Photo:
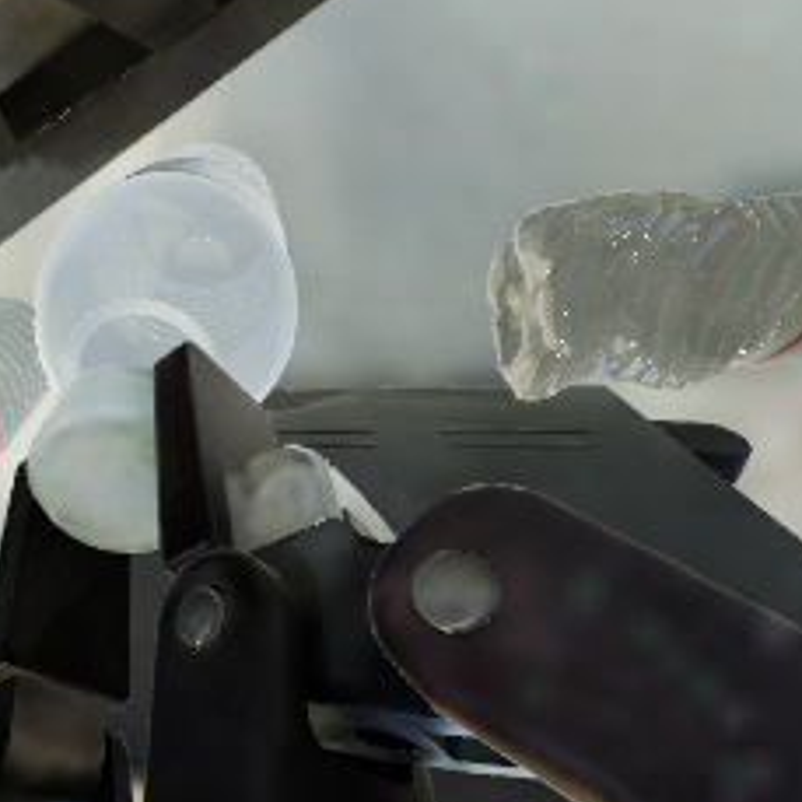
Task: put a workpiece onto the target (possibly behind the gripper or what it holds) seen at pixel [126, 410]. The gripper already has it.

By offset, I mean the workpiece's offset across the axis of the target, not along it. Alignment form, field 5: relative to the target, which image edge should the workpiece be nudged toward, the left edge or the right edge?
Left edge
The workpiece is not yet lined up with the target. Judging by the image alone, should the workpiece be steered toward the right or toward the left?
Toward the left
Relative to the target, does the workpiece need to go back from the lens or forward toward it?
Forward toward the lens, 3.1 mm.
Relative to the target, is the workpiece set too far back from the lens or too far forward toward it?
Too far back from the lens, 3.1 mm.
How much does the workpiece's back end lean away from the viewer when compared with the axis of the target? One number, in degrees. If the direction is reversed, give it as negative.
0
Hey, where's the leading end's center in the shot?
[131, 437]
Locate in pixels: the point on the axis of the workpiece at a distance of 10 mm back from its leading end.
[118, 472]
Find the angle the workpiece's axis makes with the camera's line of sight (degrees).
34
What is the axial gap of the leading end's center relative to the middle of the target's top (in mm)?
2.6
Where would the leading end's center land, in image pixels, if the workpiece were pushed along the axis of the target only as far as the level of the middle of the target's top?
[133, 430]
